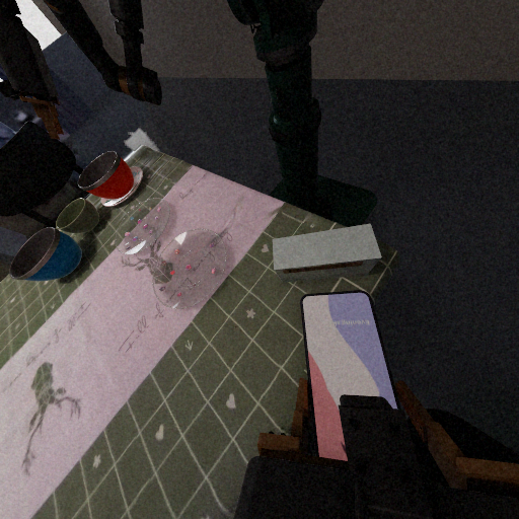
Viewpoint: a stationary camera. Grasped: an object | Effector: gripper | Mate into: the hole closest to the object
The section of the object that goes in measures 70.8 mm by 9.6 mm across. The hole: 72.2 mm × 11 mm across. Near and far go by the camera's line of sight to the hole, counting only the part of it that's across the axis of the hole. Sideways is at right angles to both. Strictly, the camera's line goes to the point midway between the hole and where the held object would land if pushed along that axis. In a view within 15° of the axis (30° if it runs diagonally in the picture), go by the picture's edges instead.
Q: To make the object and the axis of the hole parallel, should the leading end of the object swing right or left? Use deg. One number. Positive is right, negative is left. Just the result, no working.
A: -0.1
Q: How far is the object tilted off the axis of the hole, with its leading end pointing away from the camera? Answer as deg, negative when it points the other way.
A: -0.2
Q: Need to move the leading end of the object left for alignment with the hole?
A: Yes
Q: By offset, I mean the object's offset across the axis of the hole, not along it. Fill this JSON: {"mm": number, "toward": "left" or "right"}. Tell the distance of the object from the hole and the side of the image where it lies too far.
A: {"mm": 7.7, "toward": "right"}
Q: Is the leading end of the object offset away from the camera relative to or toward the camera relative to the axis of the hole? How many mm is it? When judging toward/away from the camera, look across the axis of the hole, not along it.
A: Hard to tell from this view: somewhere between 2.0 mm toward and 12.0 mm away. I'd look again from closer, or from another side.
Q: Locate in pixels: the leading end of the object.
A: (332, 292)
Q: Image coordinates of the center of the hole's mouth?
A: (320, 267)
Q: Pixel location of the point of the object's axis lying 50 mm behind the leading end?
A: (341, 343)
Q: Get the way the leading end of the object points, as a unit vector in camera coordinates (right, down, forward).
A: [-0.01, -0.92, 0.40]
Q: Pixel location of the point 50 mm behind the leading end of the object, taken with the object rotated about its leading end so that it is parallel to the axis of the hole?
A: (341, 343)
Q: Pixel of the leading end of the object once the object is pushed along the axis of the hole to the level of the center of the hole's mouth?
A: (327, 269)
